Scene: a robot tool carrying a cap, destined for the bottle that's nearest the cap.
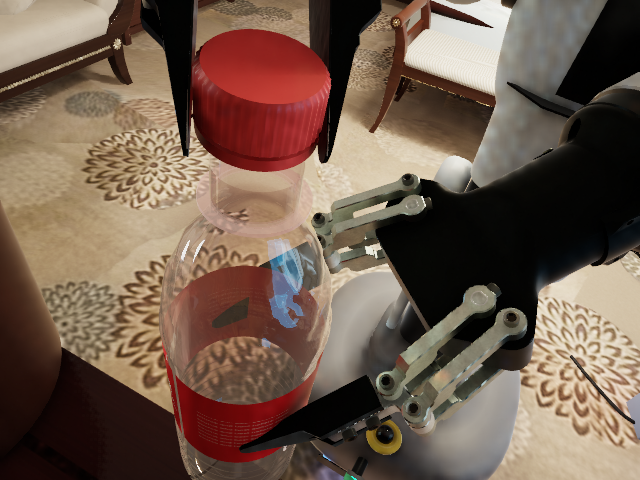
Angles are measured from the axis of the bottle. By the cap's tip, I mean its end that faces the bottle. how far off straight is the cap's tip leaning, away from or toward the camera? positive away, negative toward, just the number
+8°
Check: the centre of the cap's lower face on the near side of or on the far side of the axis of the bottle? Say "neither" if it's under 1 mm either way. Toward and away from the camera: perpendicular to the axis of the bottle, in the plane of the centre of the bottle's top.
neither
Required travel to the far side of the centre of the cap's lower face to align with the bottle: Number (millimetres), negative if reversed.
0.1
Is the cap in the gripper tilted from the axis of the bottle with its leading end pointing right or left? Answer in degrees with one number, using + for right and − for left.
-1
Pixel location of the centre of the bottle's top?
(255, 192)
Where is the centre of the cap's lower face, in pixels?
(257, 127)
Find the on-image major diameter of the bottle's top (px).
117
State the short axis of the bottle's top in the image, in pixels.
74
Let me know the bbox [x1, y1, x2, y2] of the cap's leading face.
[193, 89, 318, 172]
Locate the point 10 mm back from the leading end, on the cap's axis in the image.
(261, 93)
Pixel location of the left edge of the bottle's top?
(195, 187)
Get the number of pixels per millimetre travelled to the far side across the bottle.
2.3
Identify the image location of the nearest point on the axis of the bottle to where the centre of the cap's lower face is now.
(261, 127)
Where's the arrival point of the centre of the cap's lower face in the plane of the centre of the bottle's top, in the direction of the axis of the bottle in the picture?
(252, 192)
